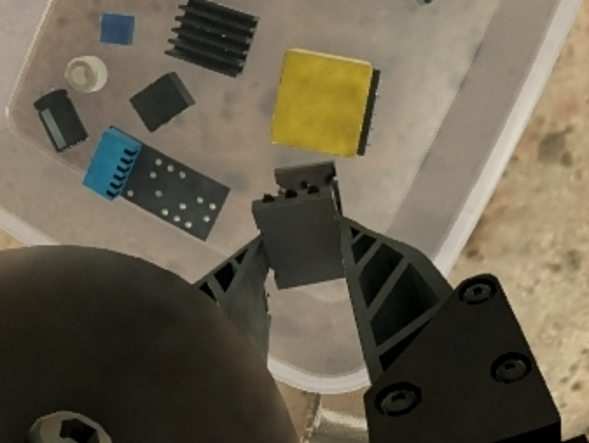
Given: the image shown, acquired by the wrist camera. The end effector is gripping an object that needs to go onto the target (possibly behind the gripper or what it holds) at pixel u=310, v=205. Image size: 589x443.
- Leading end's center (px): [303, 234]
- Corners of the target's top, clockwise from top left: [273, 171], [334, 162], [346, 238], [286, 246]
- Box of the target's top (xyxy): [273, 162, 346, 246]
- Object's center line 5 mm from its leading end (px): [303, 245]
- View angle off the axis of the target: 16 deg
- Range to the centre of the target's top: 20.5 cm
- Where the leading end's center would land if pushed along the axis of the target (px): [314, 190]
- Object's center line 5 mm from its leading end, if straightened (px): [302, 240]

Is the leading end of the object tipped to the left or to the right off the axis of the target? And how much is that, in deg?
Left, 8 deg

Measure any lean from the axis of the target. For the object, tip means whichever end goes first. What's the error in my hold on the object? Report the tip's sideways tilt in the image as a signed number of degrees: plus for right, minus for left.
-8°

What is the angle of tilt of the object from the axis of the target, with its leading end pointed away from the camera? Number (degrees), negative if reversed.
-14

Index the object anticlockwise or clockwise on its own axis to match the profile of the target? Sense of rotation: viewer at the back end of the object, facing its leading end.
Clockwise

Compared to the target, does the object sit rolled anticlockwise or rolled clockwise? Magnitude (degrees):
Anticlockwise, 4 deg

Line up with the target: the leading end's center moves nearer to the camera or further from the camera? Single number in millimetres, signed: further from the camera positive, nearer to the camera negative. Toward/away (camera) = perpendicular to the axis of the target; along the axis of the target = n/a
+5

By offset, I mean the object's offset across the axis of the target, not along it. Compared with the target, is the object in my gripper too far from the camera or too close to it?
It's too close to the camera.

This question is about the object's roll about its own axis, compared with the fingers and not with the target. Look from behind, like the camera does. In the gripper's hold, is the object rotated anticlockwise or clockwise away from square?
It's rotated clockwise by 2 degrees.
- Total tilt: 17 deg
